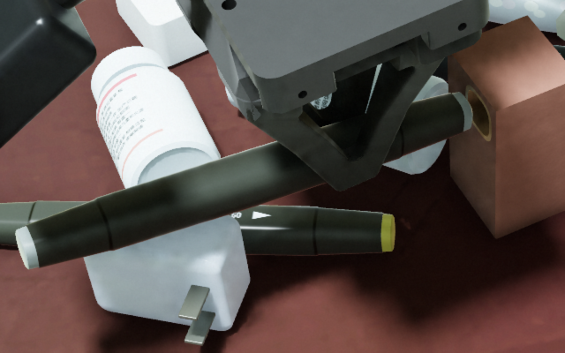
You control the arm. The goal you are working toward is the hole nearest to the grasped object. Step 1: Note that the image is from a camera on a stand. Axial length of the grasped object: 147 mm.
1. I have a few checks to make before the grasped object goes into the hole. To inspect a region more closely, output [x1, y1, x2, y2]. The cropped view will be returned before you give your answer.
[390, 60, 530, 200]
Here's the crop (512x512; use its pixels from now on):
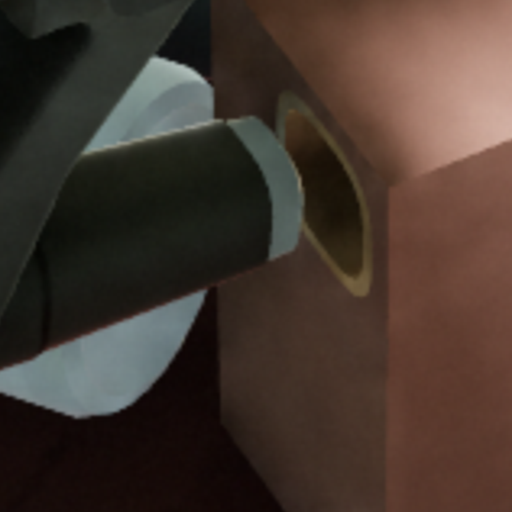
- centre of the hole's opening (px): x=323, y=194
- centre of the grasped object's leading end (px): x=276, y=182
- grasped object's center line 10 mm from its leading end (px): x=172, y=214
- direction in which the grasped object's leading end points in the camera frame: [0.92, -0.29, 0.26]
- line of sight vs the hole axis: 71 degrees
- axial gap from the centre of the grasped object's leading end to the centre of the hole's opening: 3.0 mm
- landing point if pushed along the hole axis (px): x=306, y=170
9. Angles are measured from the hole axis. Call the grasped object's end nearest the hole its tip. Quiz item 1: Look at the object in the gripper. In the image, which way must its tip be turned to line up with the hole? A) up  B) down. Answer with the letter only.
A
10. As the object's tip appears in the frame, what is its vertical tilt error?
Tip tilted down
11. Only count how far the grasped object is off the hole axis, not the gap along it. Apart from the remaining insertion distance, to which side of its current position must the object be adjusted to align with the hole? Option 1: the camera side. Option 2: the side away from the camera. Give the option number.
1
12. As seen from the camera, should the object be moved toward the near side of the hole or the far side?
near
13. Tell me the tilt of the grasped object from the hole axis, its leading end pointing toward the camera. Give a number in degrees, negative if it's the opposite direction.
-3
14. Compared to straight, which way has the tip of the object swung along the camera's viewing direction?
Away from the camera
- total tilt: 5 degrees
